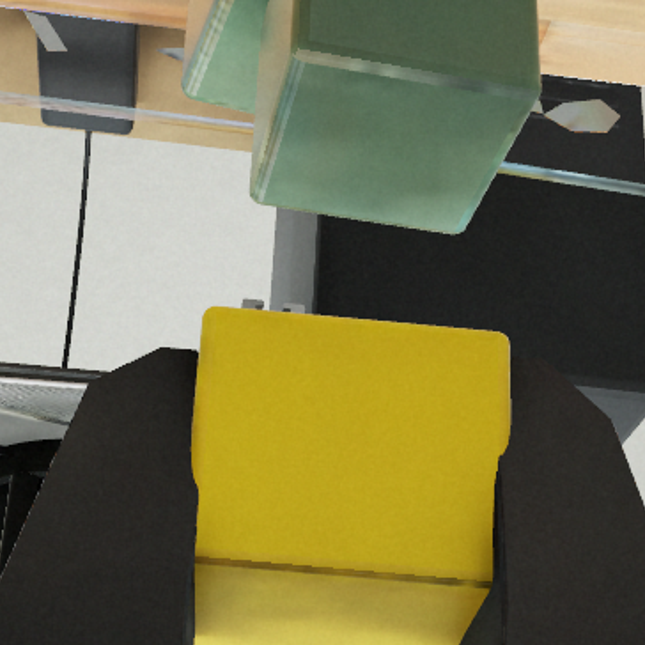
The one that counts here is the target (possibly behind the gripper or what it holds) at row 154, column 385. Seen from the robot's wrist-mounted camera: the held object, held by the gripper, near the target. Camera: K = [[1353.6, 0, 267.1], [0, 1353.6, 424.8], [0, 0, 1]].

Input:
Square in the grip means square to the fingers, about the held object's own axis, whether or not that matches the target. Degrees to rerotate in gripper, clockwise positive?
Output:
-2°
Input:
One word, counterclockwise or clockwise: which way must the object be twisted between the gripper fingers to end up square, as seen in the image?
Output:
counterclockwise
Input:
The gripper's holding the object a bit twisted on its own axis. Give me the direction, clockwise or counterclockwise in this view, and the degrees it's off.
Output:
Clockwise, 2°
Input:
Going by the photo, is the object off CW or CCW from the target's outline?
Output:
It's off 6° CCW.
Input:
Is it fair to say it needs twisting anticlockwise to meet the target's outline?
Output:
No
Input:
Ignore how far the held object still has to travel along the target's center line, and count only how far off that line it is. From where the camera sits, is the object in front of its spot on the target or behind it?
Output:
in front
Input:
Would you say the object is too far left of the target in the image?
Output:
Yes
